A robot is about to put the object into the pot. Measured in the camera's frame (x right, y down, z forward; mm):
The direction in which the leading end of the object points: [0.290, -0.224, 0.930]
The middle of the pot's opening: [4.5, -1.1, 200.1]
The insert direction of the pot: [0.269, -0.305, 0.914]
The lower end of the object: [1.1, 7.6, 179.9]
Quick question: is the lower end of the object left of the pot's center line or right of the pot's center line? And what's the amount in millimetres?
Right, 2.6 mm

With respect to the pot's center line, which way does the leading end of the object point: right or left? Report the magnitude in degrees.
Right, 1 degree

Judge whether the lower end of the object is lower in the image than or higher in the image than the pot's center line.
Lower

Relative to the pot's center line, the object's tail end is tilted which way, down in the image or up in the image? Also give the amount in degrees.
Up, 5 degrees
